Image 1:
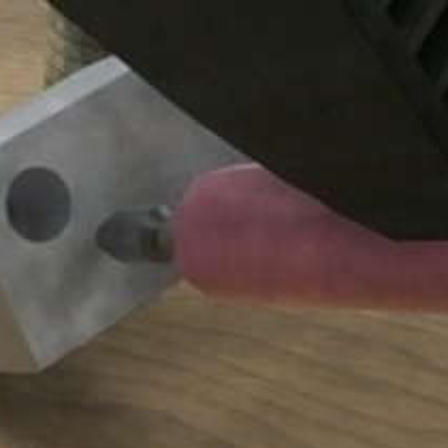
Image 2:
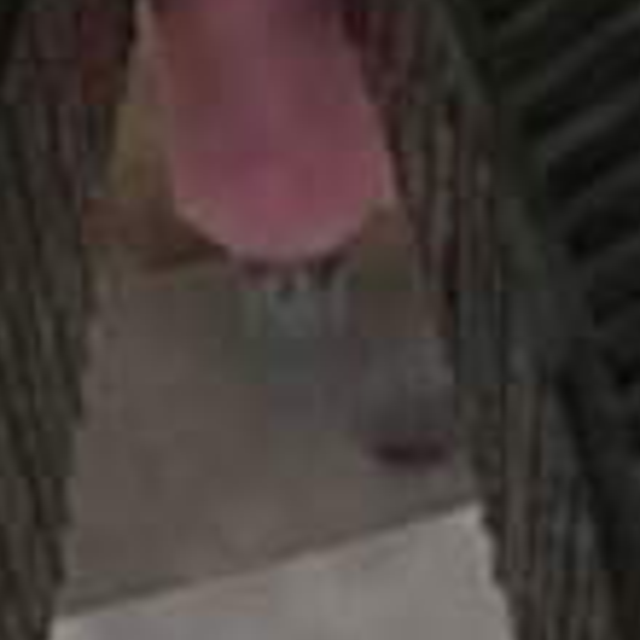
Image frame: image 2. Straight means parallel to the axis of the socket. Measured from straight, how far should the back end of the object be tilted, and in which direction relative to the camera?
5°, toward the camera

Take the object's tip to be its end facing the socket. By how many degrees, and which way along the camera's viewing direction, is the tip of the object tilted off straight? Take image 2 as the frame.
5° toward the camera

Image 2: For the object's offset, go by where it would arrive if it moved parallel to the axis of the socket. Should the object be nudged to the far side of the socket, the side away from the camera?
No

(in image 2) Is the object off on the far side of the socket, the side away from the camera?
Yes

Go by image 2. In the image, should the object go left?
No

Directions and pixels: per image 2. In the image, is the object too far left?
Yes
